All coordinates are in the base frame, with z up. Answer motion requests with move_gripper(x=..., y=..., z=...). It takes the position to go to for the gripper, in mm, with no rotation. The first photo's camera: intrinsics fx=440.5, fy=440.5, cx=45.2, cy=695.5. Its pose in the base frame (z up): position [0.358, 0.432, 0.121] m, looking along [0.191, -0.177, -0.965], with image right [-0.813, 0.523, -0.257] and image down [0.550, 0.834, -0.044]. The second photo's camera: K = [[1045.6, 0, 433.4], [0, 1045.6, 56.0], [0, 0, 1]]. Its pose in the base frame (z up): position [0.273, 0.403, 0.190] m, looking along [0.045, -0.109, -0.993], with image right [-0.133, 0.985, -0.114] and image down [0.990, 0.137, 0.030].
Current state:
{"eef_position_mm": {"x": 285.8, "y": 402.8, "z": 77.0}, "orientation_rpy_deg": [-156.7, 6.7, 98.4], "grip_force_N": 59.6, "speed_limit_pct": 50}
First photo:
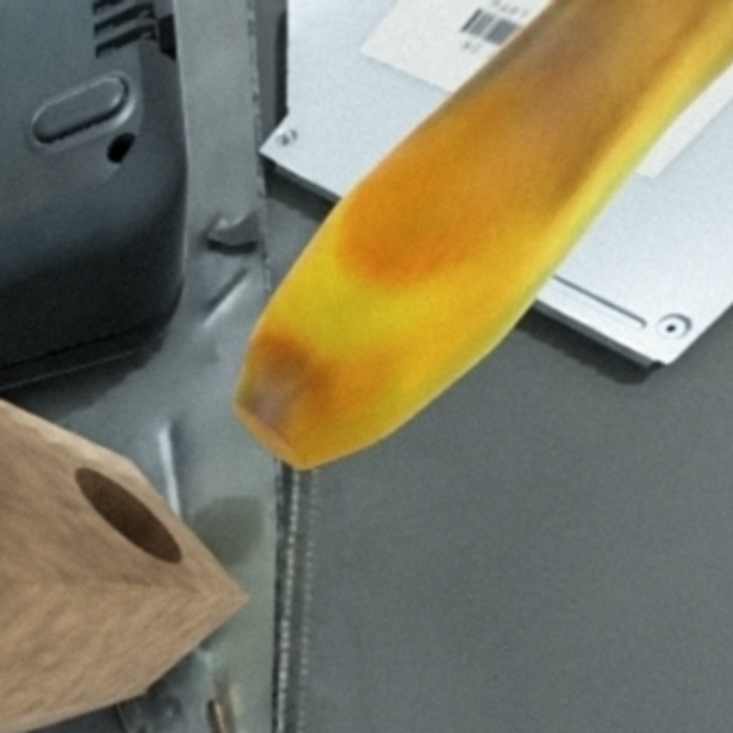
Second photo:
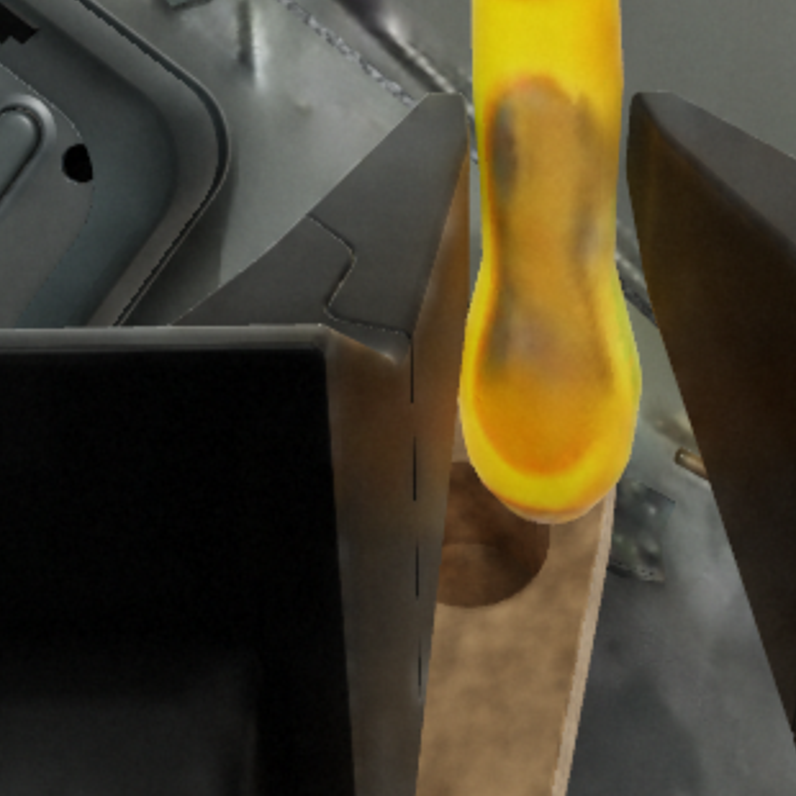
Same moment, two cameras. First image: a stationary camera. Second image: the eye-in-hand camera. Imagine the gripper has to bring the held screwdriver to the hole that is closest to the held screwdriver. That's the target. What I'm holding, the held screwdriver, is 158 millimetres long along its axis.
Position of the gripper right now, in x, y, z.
{"x": 285.8, "y": 402.8, "z": 77.0}
